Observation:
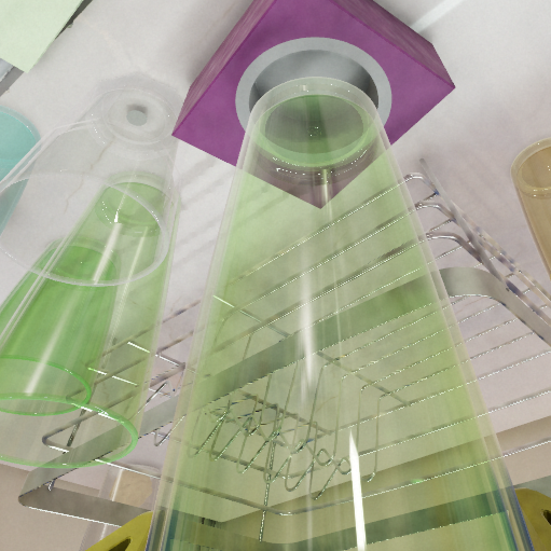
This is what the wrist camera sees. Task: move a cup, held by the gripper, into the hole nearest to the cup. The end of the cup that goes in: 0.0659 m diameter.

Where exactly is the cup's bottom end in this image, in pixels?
[313, 125]

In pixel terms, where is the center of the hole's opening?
[313, 105]

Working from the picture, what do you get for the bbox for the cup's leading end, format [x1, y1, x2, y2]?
[248, 75, 378, 167]

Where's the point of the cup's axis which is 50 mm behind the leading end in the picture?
[319, 222]

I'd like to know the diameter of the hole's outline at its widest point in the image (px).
130 px

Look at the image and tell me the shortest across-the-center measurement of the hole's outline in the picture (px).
103 px

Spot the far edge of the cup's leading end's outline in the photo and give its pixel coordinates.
[315, 168]

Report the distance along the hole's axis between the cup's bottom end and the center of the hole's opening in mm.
23.1 mm

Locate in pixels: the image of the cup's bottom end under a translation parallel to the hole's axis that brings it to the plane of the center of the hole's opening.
[312, 96]

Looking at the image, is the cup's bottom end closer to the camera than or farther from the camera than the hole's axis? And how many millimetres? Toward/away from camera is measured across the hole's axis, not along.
closer, 6.1 mm

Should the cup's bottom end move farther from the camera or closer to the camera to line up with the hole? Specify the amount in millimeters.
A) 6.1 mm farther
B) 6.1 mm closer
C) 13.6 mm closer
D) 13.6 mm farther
A

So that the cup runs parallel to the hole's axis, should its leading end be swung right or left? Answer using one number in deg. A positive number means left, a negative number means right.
-0.5

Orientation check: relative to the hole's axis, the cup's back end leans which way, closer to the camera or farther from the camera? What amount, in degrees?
farther, 5.3 deg

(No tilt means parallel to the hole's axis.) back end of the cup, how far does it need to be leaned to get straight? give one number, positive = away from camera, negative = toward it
-5.3°

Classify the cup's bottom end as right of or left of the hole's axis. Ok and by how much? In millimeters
left, 0.4 mm

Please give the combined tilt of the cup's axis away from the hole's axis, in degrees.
5.3 deg
